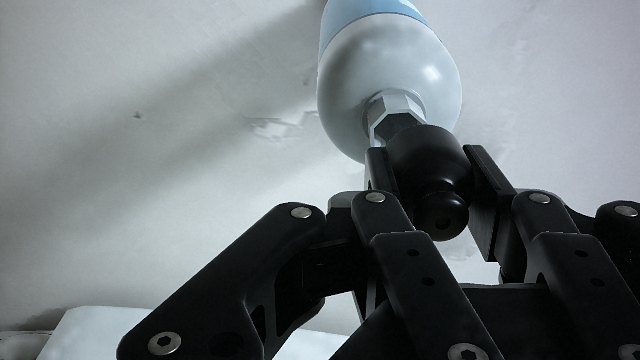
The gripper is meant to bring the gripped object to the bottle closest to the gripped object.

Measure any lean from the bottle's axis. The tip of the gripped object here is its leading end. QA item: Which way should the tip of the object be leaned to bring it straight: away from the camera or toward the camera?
The tip should be leaned 2° away from the camera.
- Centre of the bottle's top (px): (398, 135)
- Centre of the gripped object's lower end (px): (420, 160)
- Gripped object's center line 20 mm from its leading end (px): (431, 191)
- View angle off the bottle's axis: 25°
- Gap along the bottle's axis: 21.1 mm
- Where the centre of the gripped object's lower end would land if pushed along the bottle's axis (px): (411, 134)
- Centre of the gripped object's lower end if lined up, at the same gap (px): (405, 161)
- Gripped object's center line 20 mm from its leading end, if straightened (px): (430, 190)
